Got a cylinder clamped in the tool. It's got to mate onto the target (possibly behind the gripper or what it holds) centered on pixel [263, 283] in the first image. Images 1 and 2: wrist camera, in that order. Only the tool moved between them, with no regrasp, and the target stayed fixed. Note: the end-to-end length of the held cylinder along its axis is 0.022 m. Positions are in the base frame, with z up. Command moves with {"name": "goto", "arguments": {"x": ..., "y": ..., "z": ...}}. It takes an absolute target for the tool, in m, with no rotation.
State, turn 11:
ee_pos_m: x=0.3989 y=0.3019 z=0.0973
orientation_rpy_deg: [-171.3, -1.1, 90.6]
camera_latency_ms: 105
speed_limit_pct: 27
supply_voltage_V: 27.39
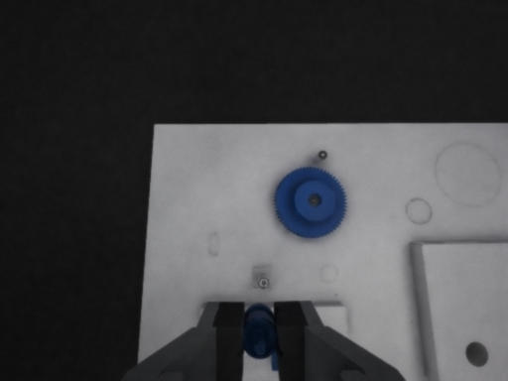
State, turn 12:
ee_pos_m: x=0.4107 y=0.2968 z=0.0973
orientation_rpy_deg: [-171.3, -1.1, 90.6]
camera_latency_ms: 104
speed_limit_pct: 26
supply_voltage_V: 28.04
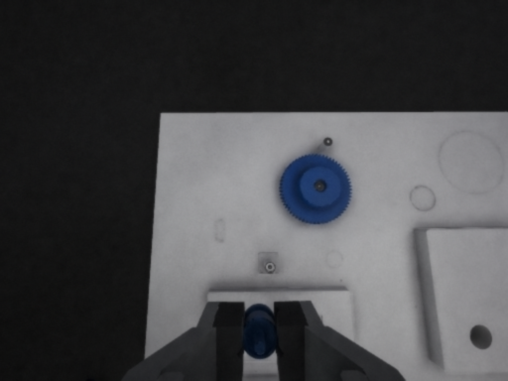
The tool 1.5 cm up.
{"name": "goto", "arguments": {"x": 0.4107, "y": 0.2968, "z": 0.1123}}
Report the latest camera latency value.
104 ms
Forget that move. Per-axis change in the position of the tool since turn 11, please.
x=0.0118 y=-0.0051 z=0.0000
